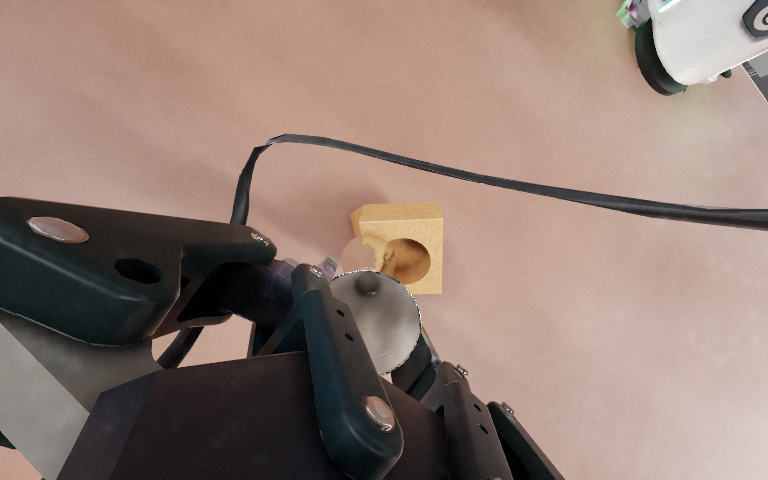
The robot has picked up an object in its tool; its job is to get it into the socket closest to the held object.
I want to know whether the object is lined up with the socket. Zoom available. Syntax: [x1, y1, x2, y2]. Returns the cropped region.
[230, 160, 550, 480]
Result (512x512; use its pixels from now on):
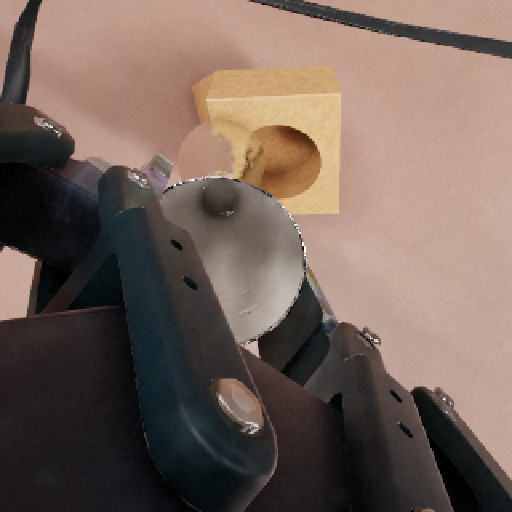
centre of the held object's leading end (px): [221, 162]
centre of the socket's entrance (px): [277, 163]
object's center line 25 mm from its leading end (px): [220, 175]
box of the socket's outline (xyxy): [234, 125, 321, 199]
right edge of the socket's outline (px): [320, 168]
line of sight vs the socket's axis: 32°
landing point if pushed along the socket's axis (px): [223, 153]
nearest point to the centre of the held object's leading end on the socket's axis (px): [277, 173]
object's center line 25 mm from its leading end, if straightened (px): [215, 191]
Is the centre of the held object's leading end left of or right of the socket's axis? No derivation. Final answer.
left
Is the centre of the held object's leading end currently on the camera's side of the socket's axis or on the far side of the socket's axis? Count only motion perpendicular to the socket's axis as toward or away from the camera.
camera's side
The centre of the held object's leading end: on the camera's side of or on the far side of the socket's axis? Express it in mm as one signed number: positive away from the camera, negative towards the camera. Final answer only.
-3
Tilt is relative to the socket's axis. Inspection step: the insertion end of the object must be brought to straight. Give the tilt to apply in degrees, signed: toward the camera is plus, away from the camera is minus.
19°
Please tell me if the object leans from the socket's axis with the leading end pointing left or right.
left
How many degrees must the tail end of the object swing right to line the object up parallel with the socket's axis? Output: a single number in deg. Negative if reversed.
-4
